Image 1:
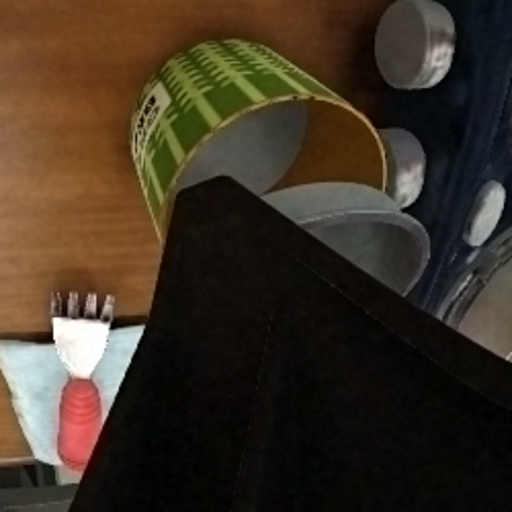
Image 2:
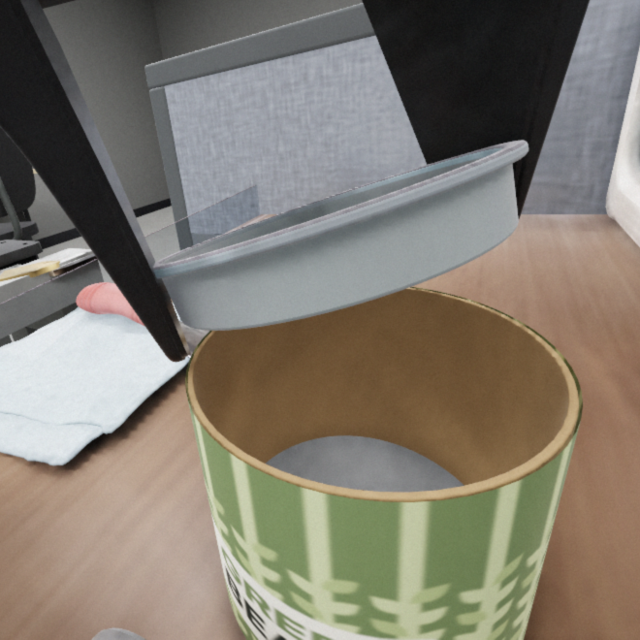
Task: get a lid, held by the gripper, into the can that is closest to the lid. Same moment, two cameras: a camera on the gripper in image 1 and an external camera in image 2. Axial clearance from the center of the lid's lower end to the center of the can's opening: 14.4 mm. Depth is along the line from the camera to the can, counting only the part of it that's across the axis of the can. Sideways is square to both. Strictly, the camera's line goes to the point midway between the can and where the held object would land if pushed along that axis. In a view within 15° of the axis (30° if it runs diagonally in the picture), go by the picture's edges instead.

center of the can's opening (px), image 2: (357, 349)
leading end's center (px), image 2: (330, 264)
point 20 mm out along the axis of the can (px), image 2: (354, 244)

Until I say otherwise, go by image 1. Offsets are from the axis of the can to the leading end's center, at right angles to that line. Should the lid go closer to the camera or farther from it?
Closer

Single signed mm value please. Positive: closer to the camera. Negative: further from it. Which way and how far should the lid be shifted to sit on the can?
2.3
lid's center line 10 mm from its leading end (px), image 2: (314, 212)
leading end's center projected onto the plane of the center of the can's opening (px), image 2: (333, 331)
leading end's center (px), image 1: (285, 268)

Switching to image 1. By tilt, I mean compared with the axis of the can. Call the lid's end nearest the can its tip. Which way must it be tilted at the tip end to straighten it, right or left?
left
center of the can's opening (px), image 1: (283, 211)
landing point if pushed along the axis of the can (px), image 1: (262, 233)
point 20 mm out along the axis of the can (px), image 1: (320, 258)

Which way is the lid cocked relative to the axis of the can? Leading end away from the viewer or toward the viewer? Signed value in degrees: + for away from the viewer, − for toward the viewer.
-11

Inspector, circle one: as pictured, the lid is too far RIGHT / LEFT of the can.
Left

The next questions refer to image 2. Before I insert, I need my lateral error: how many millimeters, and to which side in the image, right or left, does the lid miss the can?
4.3 mm, left

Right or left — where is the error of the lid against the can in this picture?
Left
